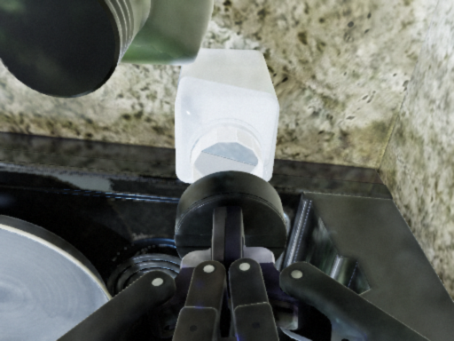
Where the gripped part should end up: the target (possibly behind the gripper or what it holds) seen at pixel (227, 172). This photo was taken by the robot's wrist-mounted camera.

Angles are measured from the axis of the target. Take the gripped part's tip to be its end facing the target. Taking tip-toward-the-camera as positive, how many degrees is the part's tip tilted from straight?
3.5 degrees
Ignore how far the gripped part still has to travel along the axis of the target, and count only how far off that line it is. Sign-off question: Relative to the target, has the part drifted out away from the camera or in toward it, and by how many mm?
In toward the camera, 14.5 mm
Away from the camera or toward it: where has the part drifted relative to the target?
Toward it
